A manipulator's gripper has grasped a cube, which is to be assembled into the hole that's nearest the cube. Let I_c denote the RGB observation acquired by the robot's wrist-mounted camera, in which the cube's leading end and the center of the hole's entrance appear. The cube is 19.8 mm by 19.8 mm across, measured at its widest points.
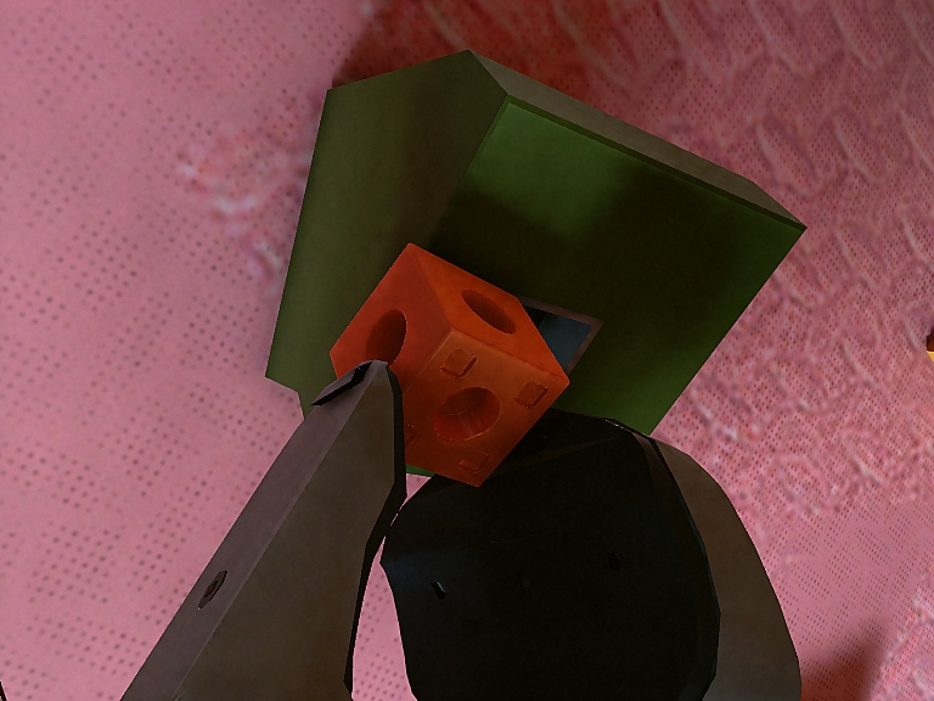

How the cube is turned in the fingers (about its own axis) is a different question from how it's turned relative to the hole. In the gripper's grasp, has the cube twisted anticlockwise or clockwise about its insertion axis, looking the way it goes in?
Clockwise
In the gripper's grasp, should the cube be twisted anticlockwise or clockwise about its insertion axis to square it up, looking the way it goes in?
Anticlockwise
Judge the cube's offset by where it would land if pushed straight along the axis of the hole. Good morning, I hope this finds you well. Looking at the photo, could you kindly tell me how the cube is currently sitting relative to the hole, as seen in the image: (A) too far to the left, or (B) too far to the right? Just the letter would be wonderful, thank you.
A
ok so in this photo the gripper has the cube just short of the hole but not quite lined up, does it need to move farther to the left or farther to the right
farther to the right
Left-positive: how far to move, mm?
-6.2 mm
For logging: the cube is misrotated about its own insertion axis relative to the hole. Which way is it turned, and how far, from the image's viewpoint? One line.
clockwise 9 degrees
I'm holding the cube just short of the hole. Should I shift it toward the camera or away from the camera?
I should shift it away from the camera.
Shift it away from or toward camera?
Away
